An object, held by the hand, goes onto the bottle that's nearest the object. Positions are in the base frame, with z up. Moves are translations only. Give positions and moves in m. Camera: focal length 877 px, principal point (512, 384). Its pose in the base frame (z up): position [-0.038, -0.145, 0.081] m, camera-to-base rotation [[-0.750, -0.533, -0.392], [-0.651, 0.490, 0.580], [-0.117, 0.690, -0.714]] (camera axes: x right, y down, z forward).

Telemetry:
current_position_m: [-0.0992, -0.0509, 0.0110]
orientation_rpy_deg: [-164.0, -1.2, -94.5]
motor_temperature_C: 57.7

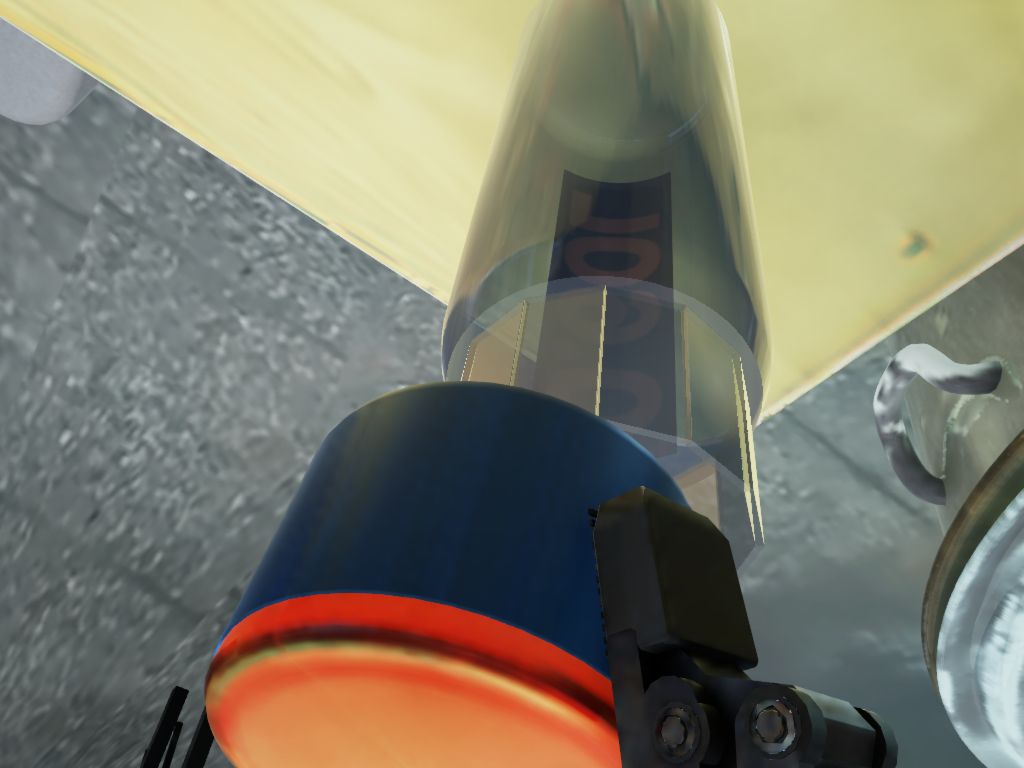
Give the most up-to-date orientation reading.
[-164.0, -1.2, -94.5]

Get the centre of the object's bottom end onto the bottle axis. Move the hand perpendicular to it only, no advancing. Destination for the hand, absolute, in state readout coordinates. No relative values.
[-0.1151, -0.0548, 0.0110]

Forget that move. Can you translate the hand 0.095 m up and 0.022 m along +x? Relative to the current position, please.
[0.0220, 0.0000, 0.0950]
